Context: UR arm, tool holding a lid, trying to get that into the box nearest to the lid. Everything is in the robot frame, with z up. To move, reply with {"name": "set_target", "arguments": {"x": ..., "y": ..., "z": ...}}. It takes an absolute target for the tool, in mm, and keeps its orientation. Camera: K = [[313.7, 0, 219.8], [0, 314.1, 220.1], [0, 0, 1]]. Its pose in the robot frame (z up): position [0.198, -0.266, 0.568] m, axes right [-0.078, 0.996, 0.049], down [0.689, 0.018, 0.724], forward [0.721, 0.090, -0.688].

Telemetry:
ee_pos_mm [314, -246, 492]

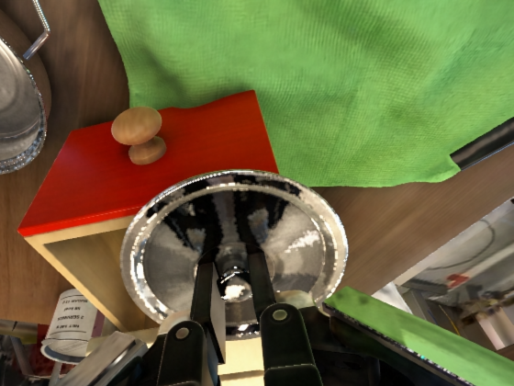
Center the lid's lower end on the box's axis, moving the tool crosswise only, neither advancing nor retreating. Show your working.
Now at [314, -246, 492]
Move by [38, -20, 0]
x: 314 + 38 = 352
y: -246 - 20 = -266
z: 492 + 0 = 492
=> {"name": "set_target", "arguments": {"x": 352, "y": -266, "z": 492}}
